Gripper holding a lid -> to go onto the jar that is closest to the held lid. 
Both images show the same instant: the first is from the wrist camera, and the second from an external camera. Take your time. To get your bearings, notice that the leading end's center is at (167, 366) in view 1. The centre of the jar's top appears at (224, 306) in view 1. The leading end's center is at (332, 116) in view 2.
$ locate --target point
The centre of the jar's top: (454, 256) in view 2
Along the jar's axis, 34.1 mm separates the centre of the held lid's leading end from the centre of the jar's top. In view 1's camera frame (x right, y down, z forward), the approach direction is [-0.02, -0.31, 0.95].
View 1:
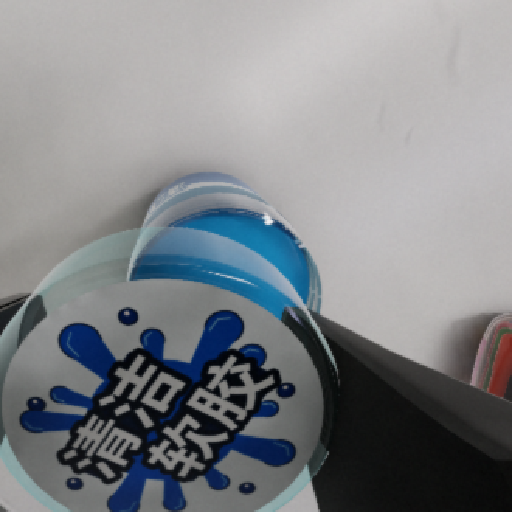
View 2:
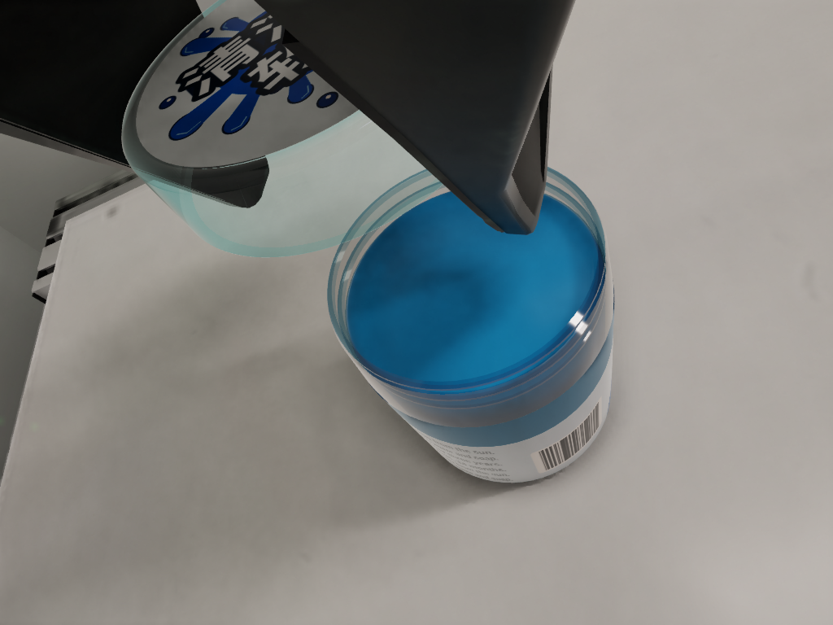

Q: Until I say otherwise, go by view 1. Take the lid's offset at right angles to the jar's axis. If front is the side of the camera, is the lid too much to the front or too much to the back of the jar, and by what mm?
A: Too much to the front, 6.5 mm.
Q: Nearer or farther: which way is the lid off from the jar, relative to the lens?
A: Nearer
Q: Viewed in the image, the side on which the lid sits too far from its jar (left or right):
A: Left
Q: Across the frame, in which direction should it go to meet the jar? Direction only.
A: right
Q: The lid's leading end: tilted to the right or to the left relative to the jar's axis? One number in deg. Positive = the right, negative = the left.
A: +1
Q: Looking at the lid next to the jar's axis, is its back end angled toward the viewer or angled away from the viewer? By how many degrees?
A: 0°
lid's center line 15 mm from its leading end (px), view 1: (163, 420)
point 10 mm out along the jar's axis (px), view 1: (228, 324)
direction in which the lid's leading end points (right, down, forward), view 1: [-0.01, -0.31, 0.95]
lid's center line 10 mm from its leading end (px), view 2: (306, 68)
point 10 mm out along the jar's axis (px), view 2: (442, 227)
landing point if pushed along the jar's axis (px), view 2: (395, 233)
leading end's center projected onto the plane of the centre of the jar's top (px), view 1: (170, 293)
